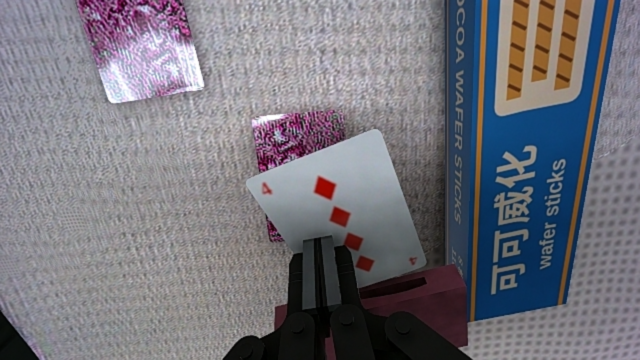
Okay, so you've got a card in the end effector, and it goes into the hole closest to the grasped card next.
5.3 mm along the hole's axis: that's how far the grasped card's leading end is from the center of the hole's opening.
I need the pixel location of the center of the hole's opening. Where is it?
[368, 294]
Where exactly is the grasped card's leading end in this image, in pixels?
[375, 282]
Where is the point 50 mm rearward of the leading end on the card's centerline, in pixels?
[342, 219]
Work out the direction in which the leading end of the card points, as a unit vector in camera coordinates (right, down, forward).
[0.39, 0.73, 0.56]
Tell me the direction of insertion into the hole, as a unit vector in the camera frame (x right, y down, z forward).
[0.27, 0.77, 0.58]
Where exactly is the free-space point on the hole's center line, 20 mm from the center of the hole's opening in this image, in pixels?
[361, 271]
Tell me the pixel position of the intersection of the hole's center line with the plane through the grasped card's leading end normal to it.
[367, 289]
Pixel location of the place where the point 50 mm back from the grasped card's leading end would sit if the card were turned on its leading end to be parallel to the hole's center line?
[356, 214]
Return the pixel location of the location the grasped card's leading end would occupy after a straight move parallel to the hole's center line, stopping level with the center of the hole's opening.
[377, 288]
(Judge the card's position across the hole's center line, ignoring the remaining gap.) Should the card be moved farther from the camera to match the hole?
No
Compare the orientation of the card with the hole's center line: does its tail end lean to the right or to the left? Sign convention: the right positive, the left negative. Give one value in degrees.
-8
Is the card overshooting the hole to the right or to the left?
right
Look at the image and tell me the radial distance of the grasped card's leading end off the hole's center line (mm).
5.8 mm
